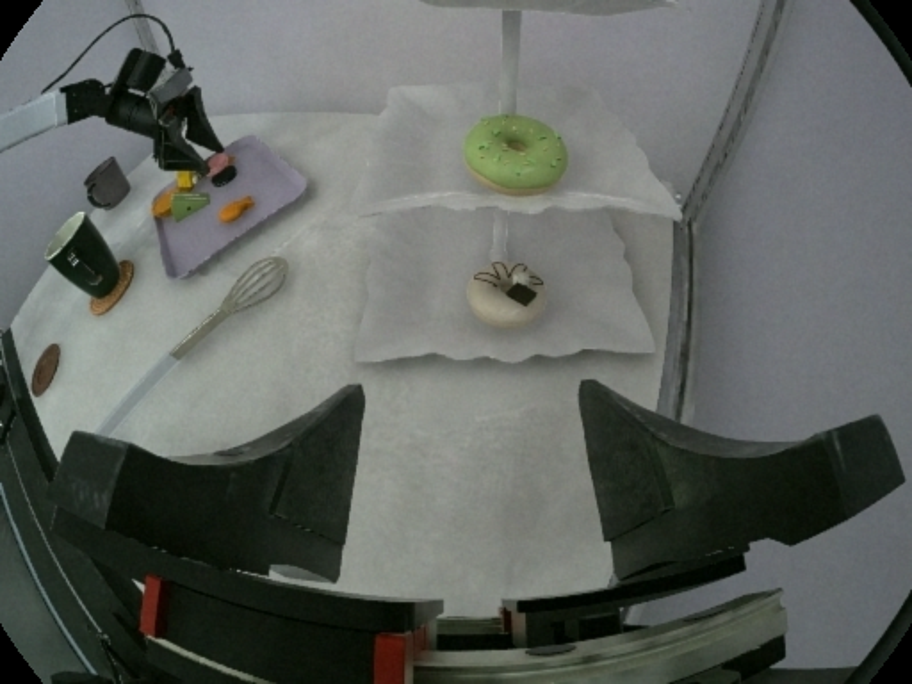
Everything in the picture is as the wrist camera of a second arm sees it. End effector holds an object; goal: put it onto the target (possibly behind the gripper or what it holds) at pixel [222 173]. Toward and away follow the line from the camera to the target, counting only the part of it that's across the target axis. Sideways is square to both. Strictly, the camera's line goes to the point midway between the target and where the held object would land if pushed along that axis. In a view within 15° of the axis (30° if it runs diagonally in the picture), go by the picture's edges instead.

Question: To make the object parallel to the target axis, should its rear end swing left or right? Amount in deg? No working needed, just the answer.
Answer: 5.1° right
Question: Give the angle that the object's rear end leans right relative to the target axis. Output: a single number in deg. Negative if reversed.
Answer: -5.1
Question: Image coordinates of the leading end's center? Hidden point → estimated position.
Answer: (217, 166)
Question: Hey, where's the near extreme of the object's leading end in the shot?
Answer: (220, 172)
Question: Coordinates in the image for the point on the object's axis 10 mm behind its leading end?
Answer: (214, 162)
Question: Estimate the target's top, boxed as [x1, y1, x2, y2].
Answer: [210, 164, 235, 182]
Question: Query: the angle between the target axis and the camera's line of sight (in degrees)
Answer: 67.1
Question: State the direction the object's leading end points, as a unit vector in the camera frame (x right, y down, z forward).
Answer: [0.05, 0.39, 0.92]
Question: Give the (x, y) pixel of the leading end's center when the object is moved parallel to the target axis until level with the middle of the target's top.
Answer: (220, 173)
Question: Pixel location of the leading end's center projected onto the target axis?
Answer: (219, 166)
